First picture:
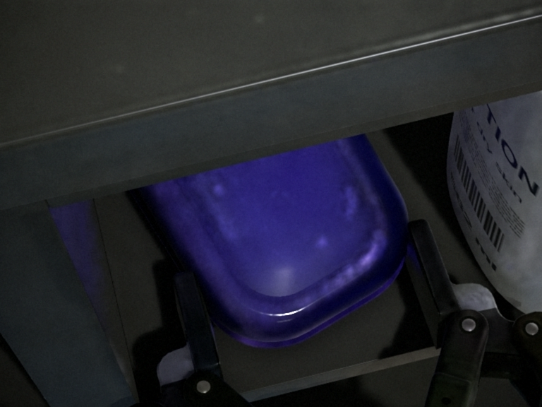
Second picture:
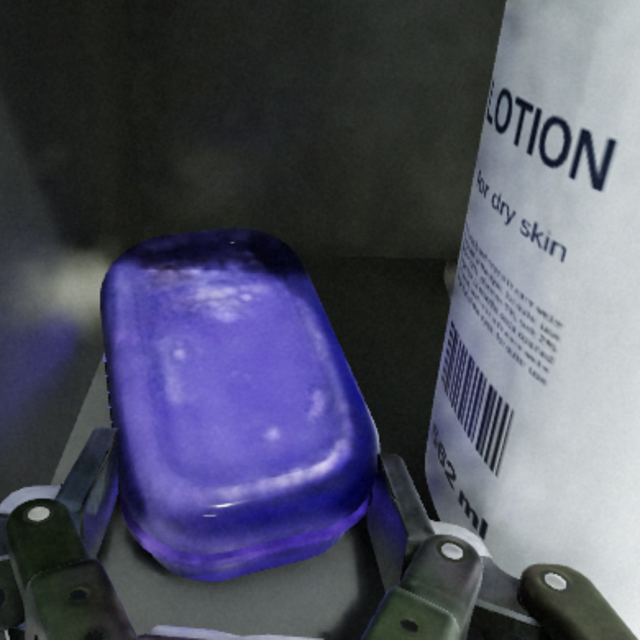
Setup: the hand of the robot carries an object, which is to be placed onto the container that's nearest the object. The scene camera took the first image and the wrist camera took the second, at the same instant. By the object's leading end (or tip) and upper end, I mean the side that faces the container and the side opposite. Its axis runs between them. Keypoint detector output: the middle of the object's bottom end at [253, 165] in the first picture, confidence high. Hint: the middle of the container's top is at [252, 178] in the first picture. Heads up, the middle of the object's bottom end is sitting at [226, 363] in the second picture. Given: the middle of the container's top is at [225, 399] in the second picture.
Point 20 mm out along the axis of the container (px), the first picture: [250, 159]
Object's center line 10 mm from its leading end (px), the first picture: [256, 162]
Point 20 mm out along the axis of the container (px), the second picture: [224, 349]
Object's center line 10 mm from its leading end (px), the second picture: [228, 343]
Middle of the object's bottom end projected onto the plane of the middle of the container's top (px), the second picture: [227, 400]
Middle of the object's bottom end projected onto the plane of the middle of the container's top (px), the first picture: [255, 179]

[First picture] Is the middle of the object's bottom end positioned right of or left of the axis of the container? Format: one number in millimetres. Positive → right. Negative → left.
1

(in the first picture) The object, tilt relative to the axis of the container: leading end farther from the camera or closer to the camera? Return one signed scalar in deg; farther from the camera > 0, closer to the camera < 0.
14

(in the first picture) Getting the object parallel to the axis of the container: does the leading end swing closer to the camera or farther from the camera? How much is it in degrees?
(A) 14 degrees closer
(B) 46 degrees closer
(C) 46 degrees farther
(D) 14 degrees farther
A

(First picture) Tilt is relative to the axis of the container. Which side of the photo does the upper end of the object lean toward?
The right.

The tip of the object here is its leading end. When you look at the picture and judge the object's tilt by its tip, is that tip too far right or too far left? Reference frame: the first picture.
The tip is too far left.

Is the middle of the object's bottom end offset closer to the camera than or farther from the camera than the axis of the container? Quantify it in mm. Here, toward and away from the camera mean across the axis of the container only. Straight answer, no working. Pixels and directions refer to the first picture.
0 mm

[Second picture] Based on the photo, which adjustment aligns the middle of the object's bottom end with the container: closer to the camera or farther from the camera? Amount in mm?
Farther, 1 mm
